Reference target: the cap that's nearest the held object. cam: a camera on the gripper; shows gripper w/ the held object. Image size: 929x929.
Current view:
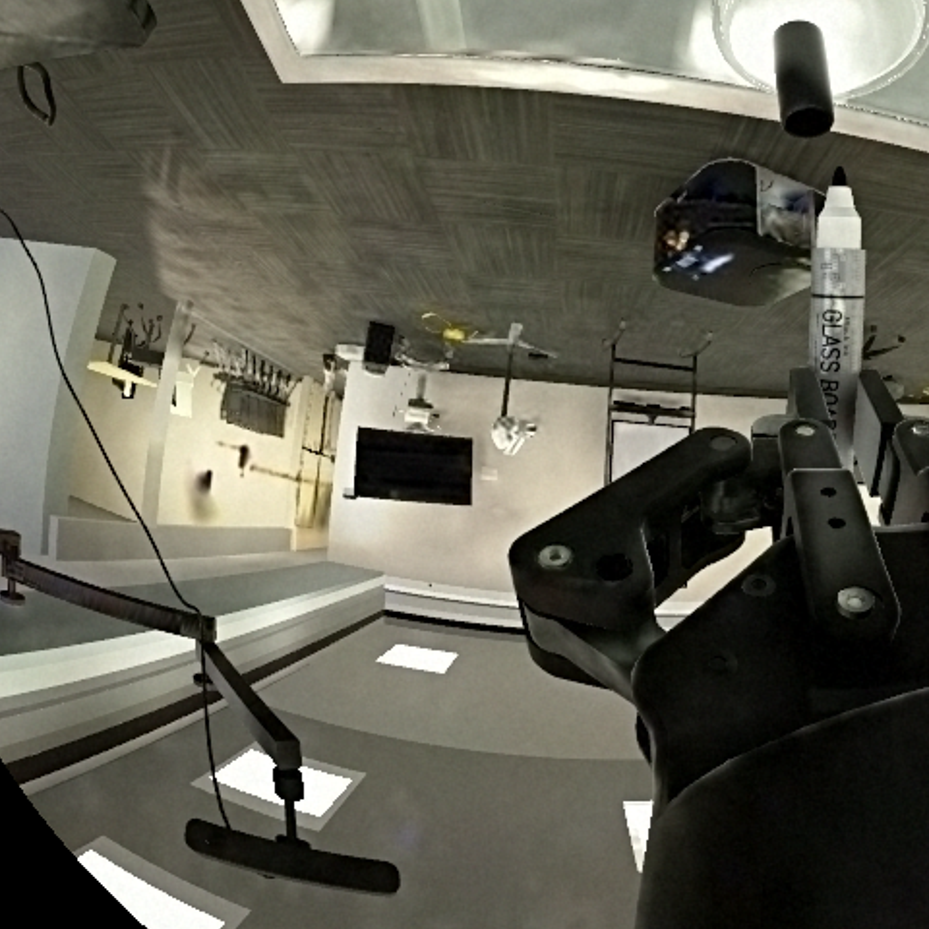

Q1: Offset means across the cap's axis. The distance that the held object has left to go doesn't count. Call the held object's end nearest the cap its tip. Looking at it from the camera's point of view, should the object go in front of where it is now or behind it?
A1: front
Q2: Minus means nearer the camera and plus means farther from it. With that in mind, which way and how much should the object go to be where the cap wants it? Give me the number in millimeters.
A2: -4.1 mm
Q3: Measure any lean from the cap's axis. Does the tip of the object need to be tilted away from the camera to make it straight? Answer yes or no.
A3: yes
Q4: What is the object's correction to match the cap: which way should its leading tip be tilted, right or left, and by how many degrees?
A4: Left, 6 degrees
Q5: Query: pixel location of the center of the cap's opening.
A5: (807, 123)
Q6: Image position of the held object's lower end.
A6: (839, 166)
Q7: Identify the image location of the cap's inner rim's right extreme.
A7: (830, 120)
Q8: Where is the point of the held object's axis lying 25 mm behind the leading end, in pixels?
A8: (838, 252)
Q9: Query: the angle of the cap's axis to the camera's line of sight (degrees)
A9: 51
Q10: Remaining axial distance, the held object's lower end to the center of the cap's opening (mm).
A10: 13.9 mm
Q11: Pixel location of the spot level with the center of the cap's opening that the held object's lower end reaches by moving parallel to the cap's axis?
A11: (834, 128)
